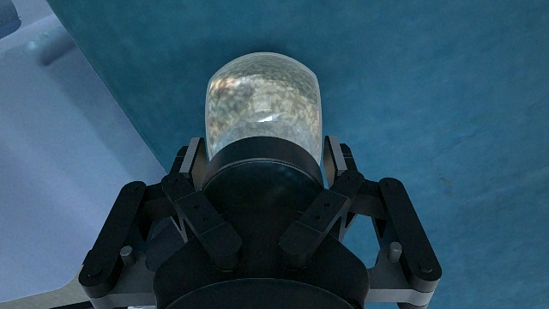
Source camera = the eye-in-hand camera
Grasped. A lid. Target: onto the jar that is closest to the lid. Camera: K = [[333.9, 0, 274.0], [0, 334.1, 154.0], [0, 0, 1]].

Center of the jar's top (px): (265, 178)
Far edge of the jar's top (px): (265, 216)
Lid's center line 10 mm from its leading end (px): (263, 197)
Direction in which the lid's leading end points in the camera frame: [-0.01, -0.59, 0.81]
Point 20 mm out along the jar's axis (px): (265, 203)
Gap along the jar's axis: 2.4 mm
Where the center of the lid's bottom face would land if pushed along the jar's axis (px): (263, 181)
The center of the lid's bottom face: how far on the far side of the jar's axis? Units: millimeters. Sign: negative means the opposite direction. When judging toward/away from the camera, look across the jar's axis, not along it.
+2.5
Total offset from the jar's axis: 2.7 mm
